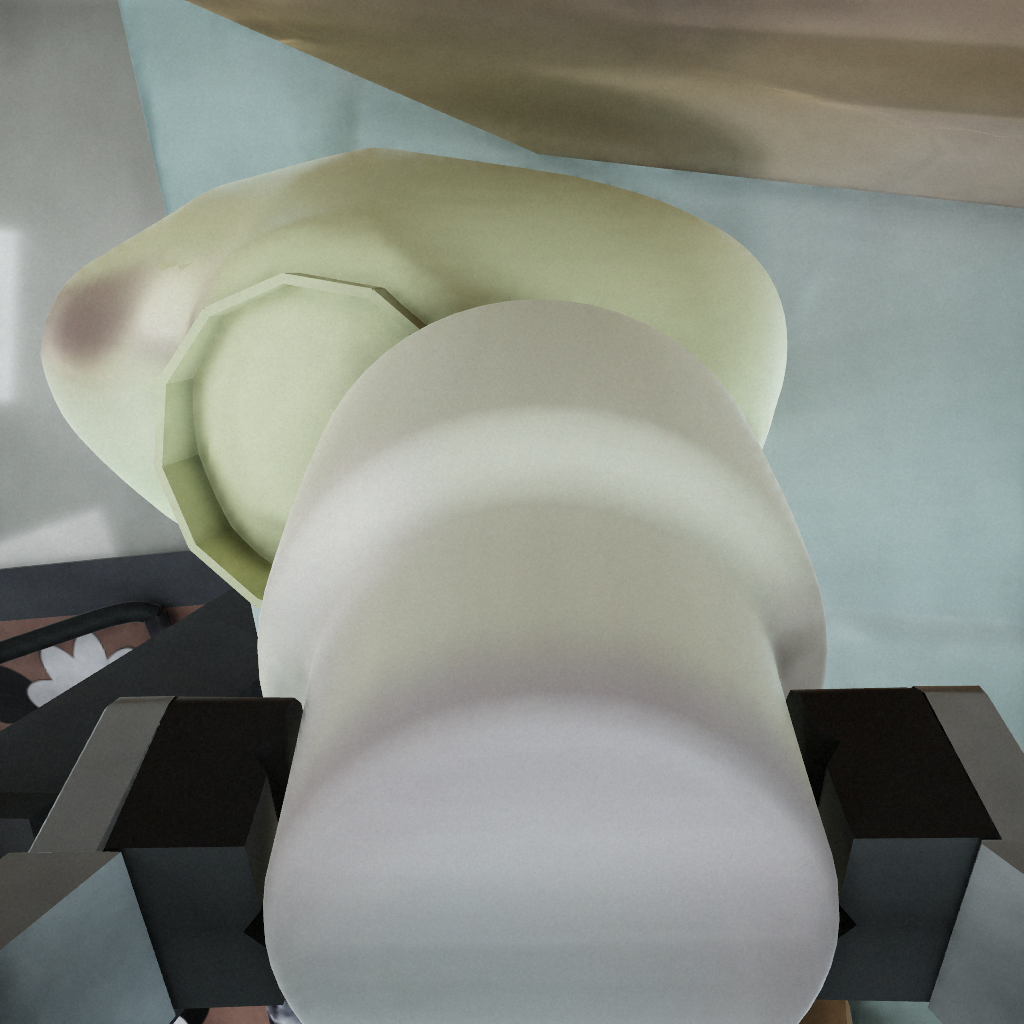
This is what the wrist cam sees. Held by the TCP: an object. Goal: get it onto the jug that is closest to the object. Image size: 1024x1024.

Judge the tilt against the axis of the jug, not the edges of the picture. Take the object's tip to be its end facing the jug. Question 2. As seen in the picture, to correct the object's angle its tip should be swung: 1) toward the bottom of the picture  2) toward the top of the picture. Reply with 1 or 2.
1
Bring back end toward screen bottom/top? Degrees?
Toward screen top, 10°
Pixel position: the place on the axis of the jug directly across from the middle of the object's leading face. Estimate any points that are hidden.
(283, 469)
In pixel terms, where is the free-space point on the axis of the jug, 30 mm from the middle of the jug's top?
(197, 507)
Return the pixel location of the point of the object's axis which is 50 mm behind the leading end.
(545, 781)
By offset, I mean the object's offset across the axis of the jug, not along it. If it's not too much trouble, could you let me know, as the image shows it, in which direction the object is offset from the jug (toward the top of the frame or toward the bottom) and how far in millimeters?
Toward the bottom of the frame, 4.9 mm
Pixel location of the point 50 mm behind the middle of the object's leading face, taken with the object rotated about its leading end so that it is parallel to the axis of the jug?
(400, 675)
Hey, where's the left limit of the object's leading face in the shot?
(312, 528)
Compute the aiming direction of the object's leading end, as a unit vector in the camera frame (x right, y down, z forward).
[0.01, -0.42, 0.91]
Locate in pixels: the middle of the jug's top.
(310, 457)
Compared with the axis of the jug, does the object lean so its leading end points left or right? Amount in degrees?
left, 13°
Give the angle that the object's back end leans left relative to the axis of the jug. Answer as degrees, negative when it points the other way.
-13
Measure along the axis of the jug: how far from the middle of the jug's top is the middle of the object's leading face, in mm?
8.5 mm
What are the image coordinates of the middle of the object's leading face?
(535, 520)
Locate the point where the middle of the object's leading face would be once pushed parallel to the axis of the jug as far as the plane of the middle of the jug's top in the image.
(549, 504)
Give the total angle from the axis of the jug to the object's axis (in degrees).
17°
